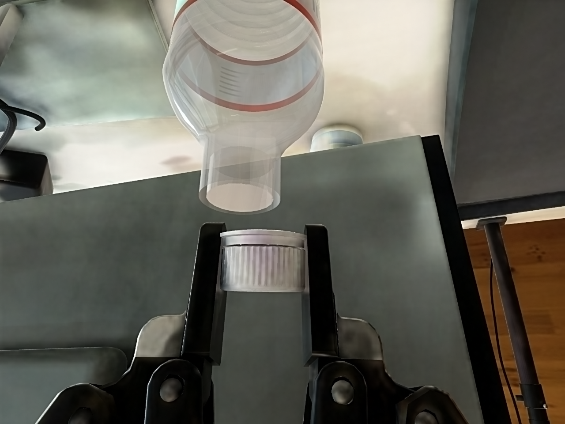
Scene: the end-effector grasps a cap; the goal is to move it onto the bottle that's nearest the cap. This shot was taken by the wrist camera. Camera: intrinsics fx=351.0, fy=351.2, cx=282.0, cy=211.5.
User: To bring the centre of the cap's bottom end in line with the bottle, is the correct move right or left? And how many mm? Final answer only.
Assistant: 7.9 mm left
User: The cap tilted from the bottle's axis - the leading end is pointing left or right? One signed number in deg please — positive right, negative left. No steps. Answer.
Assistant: -0.1
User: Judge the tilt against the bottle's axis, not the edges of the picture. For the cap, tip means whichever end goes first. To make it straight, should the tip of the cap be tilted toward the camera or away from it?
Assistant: The tip should be tilted 11.7° away from the camera.
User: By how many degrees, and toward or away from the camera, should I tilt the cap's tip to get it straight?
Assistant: 11.7 degrees, away from the camera.
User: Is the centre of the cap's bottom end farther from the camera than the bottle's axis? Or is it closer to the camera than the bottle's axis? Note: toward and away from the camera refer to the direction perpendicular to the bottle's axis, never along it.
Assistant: closer
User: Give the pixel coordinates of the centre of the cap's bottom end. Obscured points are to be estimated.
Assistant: [263, 235]
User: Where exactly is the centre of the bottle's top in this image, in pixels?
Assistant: [240, 199]
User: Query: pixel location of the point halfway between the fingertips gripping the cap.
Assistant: [264, 235]
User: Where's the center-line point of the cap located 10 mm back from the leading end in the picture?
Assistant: [262, 268]
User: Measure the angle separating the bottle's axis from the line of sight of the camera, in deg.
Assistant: 65.0
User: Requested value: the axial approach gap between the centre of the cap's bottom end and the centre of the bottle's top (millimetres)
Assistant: 14.3
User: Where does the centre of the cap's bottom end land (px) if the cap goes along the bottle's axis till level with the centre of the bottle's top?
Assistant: [264, 192]
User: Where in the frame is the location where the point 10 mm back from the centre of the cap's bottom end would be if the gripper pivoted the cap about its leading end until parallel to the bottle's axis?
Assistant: [263, 267]
